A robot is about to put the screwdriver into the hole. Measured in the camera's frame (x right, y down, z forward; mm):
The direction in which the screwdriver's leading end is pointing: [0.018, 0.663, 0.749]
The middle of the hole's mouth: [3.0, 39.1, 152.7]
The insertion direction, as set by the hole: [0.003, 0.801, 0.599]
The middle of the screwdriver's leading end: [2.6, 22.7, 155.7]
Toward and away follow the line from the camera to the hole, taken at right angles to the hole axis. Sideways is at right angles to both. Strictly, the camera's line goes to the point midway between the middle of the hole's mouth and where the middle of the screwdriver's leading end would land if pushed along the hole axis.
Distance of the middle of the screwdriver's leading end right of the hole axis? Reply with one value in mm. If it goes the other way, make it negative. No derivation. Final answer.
-0.6
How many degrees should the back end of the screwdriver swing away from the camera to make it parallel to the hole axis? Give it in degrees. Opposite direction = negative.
12
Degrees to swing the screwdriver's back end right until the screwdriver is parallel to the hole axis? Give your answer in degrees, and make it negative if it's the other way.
1
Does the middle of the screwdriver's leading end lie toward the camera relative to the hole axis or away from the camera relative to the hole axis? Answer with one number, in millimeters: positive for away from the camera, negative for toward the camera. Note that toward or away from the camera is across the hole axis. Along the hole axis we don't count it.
12.2
